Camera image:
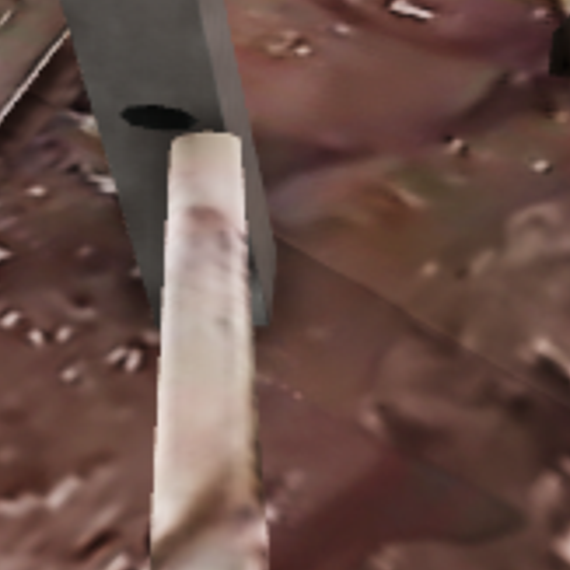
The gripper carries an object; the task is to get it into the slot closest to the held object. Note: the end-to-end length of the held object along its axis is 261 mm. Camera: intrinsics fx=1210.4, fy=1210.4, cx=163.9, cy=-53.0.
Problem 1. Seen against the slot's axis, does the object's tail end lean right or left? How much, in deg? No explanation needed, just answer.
Right, 4°

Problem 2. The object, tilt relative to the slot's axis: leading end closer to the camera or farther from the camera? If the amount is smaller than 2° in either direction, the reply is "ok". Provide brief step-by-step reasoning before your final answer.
If it were straight, the object would be seen about 43° from end-on
It's seen about 26° from end-on
Its tail end leans 43 - 26 = 17° closer to the camera, so its leading end points farther from the camera
Answer: Farther

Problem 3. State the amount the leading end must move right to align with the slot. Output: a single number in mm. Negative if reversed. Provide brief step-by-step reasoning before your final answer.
Leading end at (205,141), slot at (158,118)
Gap along the axis ≈ 8.7 mm
Pushed straight in, it lands at (210,112)
Its miss has a component of 49.9 px right
Scale that way ≈ 4.74 px/mm
Offset = 49.9 / 4.74 = 10.5 mm
Answer: -10.5

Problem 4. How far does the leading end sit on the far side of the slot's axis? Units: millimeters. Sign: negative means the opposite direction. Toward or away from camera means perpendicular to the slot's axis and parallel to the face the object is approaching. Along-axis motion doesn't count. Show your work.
Leading end at (205,141), slot at (158,118)
Gap along the axis ≈ 8.7 mm
Pushed straight in, it lands at (210,112)
Its miss has a component of 15.0 px closer to the camera
Scale that way ≈ 3.54 px/mm
Offset = 15.0 / 3.54 = 4.2 mm
Answer: -4.2

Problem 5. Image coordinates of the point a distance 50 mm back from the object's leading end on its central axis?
(206,278)

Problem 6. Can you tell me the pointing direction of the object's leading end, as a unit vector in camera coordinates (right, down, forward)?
[0.03, -0.30, 0.95]

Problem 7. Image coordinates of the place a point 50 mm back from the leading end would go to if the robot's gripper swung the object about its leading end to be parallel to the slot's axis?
(172,341)
